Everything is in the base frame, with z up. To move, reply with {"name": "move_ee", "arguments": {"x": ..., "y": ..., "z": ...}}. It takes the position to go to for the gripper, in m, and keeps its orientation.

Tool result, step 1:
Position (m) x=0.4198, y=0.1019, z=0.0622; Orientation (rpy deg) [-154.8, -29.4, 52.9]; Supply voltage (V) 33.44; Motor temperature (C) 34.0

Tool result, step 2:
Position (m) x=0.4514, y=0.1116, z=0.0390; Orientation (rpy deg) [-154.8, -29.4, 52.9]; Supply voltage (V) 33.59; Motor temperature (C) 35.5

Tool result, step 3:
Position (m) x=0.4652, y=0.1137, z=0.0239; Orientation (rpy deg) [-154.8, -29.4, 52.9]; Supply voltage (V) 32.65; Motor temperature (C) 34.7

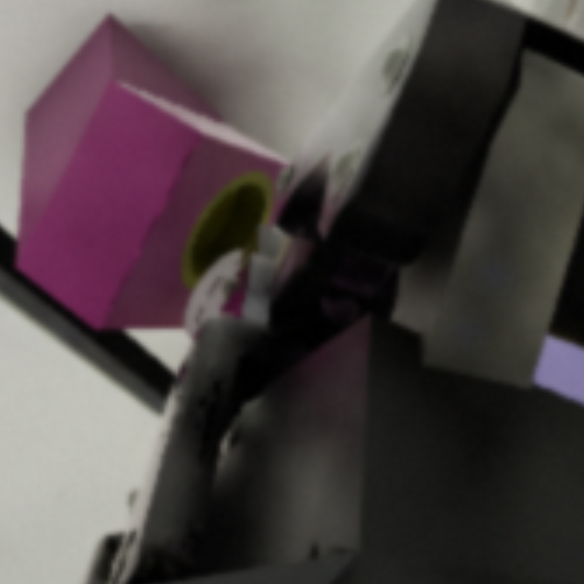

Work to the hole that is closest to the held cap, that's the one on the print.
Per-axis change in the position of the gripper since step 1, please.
x=0.0454, y=0.0118, z=-0.0383
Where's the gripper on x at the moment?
0.4652
